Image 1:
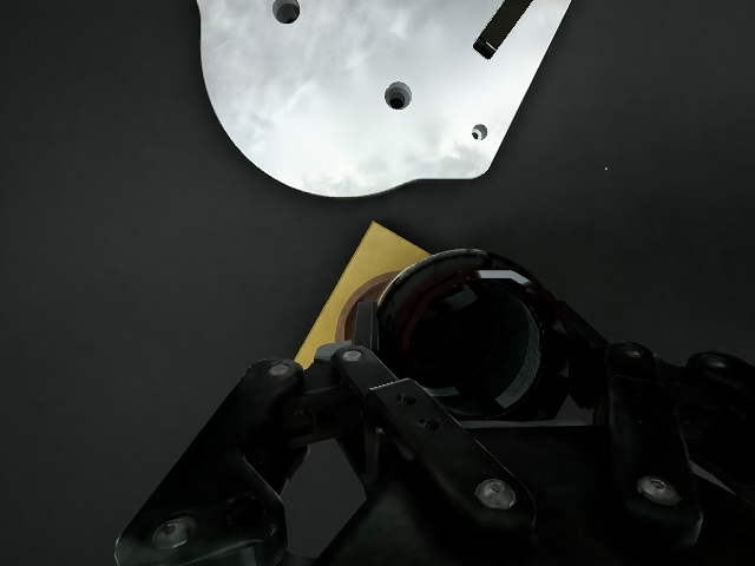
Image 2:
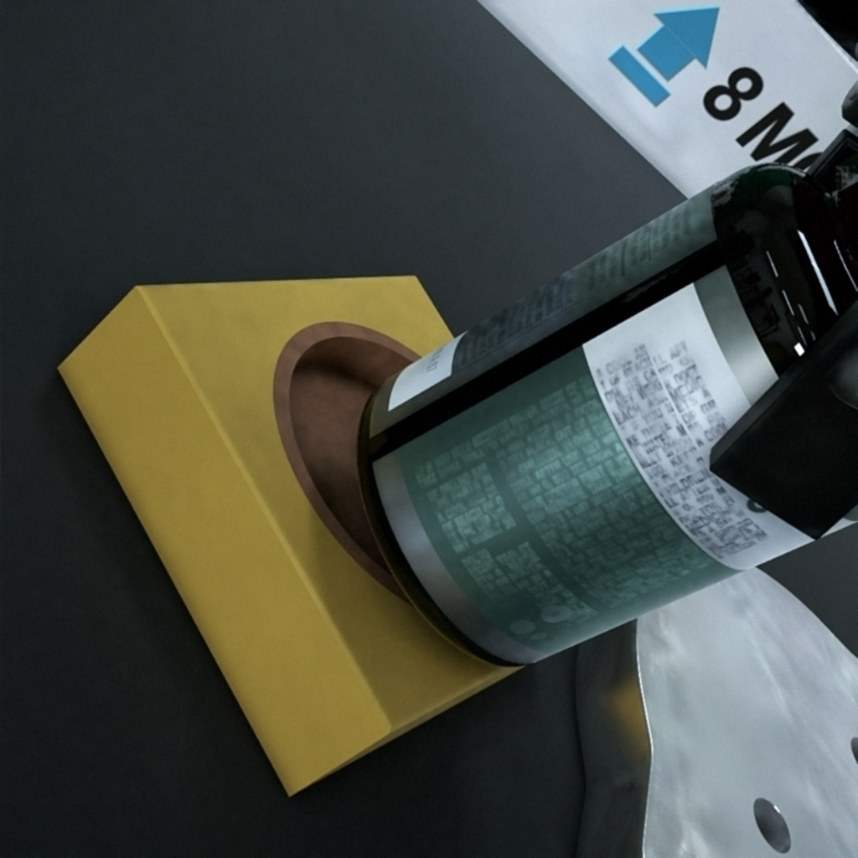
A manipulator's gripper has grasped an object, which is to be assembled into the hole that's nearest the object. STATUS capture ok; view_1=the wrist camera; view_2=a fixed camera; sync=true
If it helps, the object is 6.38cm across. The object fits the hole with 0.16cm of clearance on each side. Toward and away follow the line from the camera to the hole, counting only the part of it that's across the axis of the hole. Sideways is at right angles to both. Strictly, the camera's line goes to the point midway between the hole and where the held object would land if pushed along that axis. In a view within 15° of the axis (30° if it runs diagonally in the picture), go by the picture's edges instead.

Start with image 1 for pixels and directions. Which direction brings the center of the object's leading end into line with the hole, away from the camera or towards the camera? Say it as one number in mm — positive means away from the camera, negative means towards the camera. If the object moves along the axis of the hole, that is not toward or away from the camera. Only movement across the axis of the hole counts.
3.6

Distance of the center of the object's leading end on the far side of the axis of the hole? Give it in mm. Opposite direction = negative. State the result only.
-3.6

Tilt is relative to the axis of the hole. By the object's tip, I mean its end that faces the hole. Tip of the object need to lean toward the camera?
Yes

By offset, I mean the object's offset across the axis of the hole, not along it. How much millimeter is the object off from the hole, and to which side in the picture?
16.8 mm to the right

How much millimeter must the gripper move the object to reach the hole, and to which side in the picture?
16.8 mm to the left

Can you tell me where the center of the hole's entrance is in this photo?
(405, 339)

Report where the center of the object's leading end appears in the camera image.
(432, 323)

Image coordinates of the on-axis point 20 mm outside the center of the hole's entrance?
(408, 350)

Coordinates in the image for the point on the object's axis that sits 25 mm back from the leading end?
(439, 327)

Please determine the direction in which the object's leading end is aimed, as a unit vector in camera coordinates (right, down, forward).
[-0.01, 0.01, 1.00]

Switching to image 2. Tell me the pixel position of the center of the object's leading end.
(449, 524)

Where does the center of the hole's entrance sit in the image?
(414, 467)

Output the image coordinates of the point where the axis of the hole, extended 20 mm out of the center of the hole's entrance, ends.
(479, 416)

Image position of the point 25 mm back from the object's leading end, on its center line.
(549, 473)

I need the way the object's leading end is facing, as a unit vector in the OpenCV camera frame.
[-0.77, 0.43, 0.47]

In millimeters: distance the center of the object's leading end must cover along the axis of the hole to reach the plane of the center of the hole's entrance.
4.7 mm

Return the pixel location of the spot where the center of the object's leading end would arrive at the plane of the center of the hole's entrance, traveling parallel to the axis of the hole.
(433, 536)

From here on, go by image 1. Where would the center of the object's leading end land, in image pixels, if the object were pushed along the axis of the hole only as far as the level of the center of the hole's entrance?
(431, 321)
